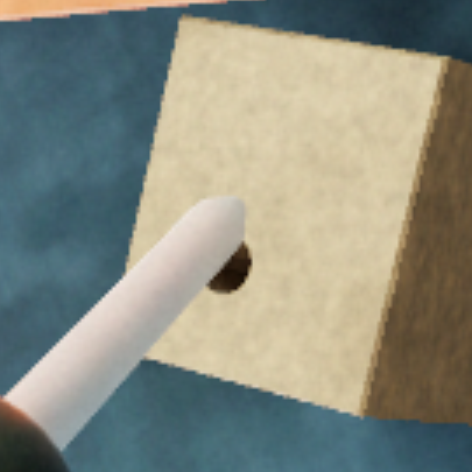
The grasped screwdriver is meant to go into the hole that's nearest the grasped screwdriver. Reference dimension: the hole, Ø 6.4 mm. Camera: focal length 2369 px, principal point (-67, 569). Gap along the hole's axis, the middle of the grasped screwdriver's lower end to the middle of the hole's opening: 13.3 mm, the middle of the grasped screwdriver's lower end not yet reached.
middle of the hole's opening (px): (225, 264)
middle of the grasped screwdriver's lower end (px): (233, 208)
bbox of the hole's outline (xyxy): [199, 233, 251, 294]
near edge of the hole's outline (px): (251, 268)
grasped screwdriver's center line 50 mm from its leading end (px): (85, 368)
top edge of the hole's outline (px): (231, 233)
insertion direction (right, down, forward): [0.65, -0.01, 0.76]
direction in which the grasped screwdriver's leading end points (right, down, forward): [0.34, -0.38, 0.86]
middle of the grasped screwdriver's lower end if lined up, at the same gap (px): (151, 252)
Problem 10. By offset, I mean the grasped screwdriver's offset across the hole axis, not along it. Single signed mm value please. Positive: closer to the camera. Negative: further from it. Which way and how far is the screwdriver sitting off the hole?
8.6
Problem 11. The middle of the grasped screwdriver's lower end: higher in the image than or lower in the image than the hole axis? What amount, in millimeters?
higher, 5.5 mm
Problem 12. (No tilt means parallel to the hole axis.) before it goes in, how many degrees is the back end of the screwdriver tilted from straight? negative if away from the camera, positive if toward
+23°
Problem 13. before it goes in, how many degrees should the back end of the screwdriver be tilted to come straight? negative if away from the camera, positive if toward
-23°
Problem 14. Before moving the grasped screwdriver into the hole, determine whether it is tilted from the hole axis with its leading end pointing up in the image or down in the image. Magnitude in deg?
up, 17 degrees
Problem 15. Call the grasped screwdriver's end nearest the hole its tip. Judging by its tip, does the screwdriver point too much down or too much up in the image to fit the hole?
up
